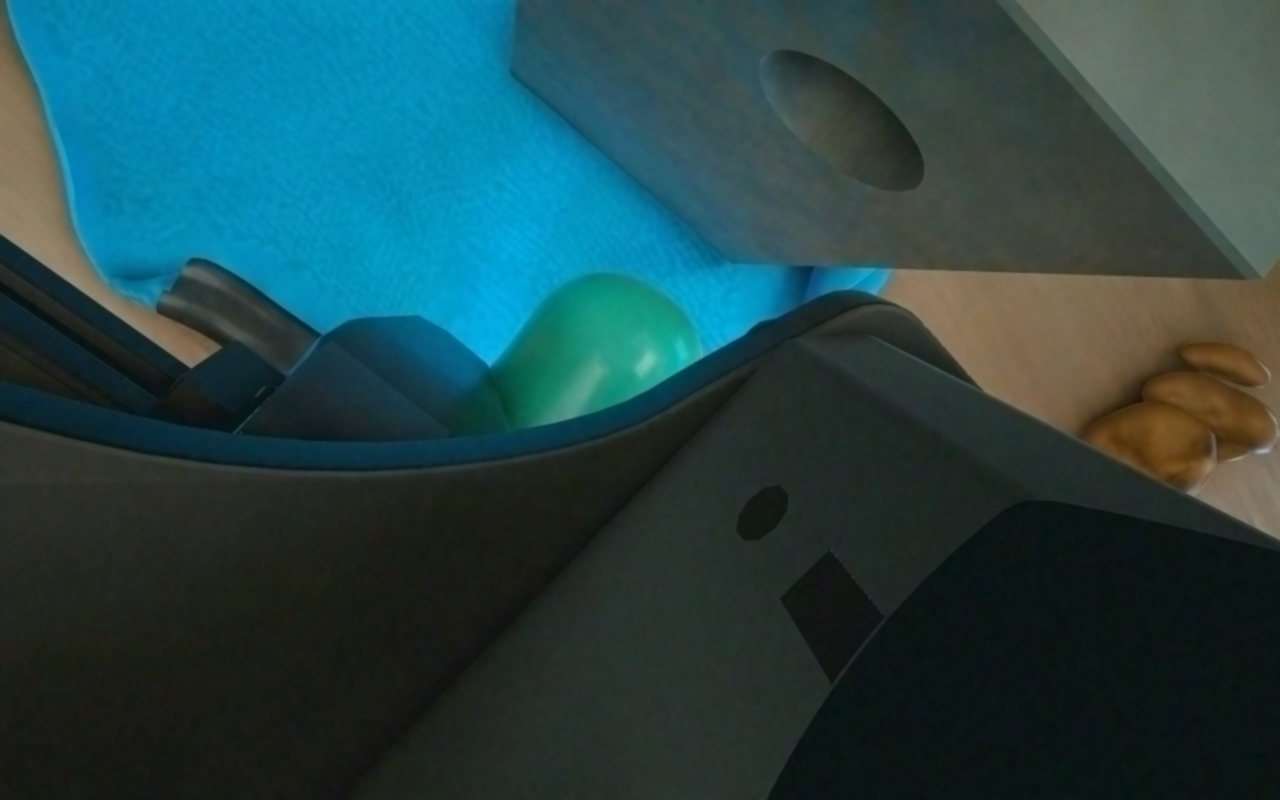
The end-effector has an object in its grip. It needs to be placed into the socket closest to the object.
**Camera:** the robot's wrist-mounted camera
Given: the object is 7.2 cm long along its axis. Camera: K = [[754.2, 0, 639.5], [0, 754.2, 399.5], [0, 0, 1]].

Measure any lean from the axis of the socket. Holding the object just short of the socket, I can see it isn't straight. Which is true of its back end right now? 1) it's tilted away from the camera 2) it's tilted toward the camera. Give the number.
1
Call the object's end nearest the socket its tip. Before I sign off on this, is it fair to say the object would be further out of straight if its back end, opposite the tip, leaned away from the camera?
Yes
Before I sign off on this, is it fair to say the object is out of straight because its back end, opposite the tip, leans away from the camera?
Yes
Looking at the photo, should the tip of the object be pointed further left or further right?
It should be pointed further left.
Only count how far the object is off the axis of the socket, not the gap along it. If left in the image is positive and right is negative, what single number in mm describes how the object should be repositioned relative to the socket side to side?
-2.4 mm
